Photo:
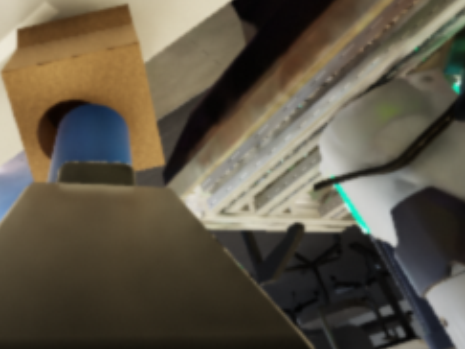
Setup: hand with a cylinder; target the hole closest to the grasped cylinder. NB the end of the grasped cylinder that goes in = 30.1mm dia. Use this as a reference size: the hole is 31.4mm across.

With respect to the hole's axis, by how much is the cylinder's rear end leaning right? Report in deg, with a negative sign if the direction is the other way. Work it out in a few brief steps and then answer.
Leading end at (93, 135)
10 mm back along its center line: (92, 149)
If it were straight, that would be at (93, 147)
The difference has a component of 0.3 px left
At about 2.54 px/mm, that's 0.3 / 2.54 = 0.1 mm
Its rear end leans asin(0.1 / 10) = 1° that way, so its leading end points right
Answer: -1
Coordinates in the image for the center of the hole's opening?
(74, 134)
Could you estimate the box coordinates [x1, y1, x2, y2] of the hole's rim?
[37, 99, 112, 168]
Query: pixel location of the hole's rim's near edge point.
(77, 99)
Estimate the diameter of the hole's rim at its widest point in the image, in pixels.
75
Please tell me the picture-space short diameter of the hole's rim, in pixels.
68
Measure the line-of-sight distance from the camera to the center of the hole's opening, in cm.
18.3 cm
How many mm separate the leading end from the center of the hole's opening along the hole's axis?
1.1 mm
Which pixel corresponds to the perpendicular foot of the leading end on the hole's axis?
(74, 135)
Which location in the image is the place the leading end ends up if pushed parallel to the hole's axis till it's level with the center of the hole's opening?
(93, 134)
